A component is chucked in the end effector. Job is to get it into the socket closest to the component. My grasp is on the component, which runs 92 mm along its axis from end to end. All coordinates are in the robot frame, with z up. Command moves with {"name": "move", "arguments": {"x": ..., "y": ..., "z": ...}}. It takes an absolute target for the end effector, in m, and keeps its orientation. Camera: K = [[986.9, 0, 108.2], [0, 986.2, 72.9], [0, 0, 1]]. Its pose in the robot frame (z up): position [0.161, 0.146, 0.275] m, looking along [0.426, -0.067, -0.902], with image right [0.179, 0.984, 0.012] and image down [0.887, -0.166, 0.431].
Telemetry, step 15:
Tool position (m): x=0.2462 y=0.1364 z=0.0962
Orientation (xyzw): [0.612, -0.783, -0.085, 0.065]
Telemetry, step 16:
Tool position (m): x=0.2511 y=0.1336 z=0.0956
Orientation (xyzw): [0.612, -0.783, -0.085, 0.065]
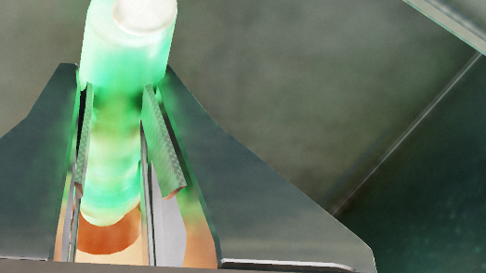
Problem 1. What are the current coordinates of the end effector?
x=0.2511 y=0.1336 z=0.0956
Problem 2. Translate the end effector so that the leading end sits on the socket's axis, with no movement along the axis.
{"name": "move", "arguments": {"x": 0.2524, "y": 0.1330, "z": 0.0998}}
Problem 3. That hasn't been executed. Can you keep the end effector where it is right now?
{"name": "move", "arguments": {"x": 0.2511, "y": 0.1336, "z": 0.0956}}
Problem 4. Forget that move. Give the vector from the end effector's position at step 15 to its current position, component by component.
x=0.0049 y=-0.0028 z=-0.0006
